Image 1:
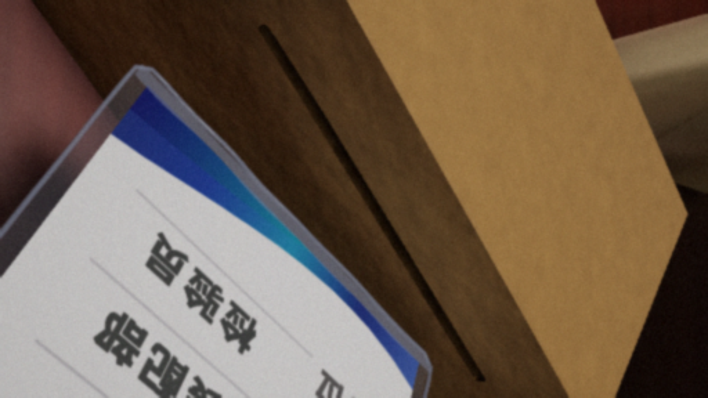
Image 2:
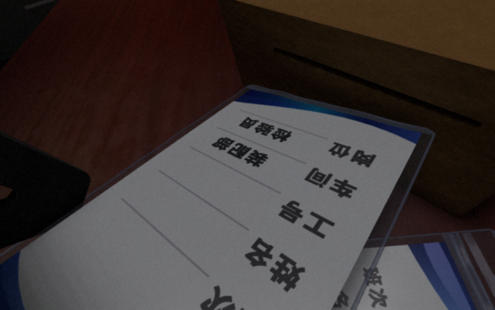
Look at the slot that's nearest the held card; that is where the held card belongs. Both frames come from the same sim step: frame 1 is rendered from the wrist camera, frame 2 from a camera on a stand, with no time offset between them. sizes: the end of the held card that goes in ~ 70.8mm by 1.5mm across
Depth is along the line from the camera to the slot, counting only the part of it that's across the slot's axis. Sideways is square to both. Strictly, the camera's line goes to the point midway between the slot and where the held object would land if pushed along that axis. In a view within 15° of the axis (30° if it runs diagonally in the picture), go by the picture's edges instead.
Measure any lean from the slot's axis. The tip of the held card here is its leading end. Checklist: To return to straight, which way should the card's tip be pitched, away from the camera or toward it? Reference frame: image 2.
The tip should be pitched 16° toward the camera.
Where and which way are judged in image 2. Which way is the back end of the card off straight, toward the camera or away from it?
Toward the camera, by 16°.
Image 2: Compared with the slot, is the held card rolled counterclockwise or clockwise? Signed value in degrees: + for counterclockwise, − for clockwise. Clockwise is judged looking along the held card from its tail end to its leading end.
6
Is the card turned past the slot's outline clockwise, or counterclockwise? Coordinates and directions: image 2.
counterclockwise
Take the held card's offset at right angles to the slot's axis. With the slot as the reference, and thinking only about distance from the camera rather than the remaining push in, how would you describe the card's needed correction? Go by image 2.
Closer to the camera
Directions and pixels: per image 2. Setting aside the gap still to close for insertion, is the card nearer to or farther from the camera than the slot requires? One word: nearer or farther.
farther
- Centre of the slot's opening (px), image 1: (383, 221)
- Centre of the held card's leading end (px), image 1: (302, 224)
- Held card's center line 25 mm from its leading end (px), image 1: (250, 347)
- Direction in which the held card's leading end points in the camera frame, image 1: [0.24, -0.64, 0.73]
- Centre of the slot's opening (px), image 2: (354, 78)
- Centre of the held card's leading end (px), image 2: (324, 102)
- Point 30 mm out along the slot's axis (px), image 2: (297, 137)
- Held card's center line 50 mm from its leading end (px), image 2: (233, 191)
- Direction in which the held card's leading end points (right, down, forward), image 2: [0.63, -0.57, 0.52]
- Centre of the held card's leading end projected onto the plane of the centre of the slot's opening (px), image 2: (336, 90)
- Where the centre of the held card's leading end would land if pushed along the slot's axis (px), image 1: (326, 196)
